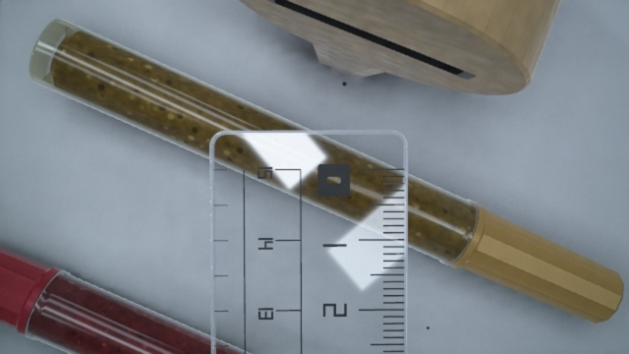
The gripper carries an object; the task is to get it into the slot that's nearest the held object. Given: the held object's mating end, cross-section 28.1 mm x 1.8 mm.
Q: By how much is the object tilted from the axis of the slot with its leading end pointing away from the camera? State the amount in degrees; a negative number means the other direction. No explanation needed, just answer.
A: -0.6
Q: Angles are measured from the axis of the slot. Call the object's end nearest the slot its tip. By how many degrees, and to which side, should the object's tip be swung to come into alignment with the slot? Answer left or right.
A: 20.8 degrees, right
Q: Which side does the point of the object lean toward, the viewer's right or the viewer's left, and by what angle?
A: The viewer's left, 20.8°
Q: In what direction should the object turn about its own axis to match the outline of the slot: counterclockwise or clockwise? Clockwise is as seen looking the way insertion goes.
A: Clockwise
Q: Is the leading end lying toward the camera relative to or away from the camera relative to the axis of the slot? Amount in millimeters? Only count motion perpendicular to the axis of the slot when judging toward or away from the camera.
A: Toward, 8 mm
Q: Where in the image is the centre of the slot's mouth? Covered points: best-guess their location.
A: x=368, y=36
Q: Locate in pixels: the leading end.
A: x=308, y=130
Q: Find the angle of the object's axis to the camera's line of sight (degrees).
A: 87.6 deg
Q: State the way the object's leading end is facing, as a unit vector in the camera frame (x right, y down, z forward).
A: [0.00, -1.00, -0.03]
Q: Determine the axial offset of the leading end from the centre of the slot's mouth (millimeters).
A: 17 mm
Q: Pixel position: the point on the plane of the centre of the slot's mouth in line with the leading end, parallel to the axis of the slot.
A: x=351, y=16
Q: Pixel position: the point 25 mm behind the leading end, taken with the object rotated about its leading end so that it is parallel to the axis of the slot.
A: x=247, y=294
